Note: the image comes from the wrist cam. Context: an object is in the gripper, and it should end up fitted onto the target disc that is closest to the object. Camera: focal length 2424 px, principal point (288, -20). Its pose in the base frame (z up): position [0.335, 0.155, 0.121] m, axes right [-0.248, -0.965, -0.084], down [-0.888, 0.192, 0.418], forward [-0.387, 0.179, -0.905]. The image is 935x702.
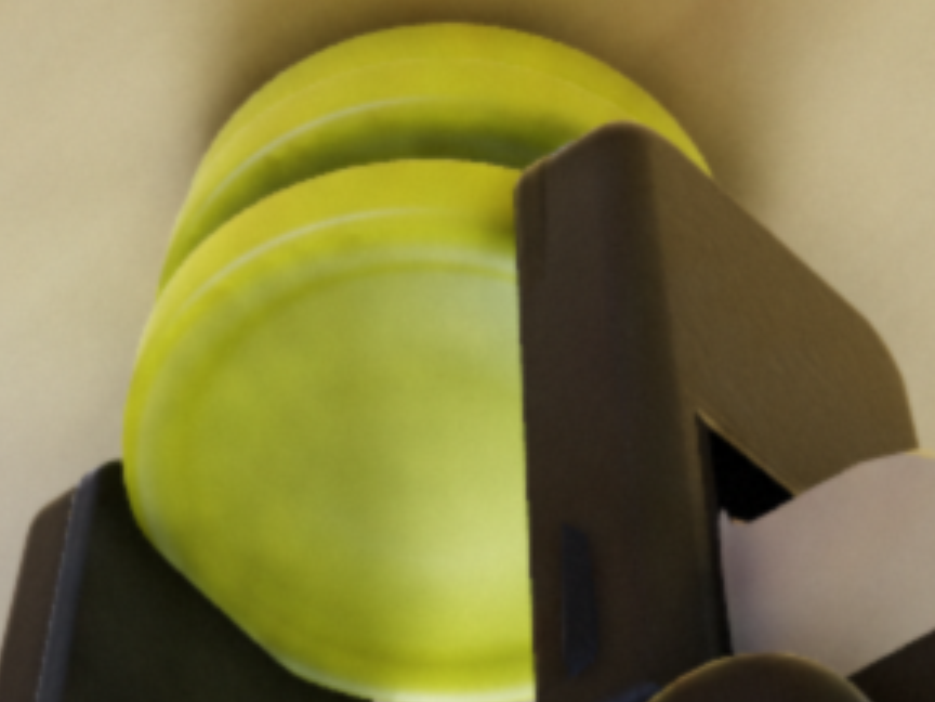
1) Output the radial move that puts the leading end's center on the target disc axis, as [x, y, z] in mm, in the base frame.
[0.2, -0.3, 0.0]

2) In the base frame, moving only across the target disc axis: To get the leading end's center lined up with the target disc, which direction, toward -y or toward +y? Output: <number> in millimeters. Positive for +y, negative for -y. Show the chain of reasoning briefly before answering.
Move to the right ≈ 0.3 mm, along [-0.26, -0.97, 0.00]
Move away from the viewer ≈ -0.3 mm, along [-0.97, 0.26, 0.00]
y: 0.3 × -0.97 + -0.3 × 0.26 = -0.4 mm
Answer: -0.4

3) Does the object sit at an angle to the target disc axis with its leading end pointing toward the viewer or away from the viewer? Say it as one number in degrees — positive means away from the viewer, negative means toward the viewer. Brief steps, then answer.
If it were straight, the object would be seen about 35° from end-on
It's seen about 38° from end-on
Its rear end leans 38 - 35 = 3° away from the viewer, so its leading end points toward the viewer
Answer: -3

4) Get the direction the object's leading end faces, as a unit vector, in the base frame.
[0.06, -0.02, -1.00]
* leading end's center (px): (438, 410)
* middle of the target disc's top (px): (445, 365)
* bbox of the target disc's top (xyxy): [151, 100, 747, 602]
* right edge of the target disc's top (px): (749, 383)
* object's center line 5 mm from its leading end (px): (434, 473)
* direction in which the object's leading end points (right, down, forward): [0.09, -0.47, 0.88]
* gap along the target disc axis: 3.7 mm
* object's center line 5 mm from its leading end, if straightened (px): (435, 468)
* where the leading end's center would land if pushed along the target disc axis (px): (440, 369)
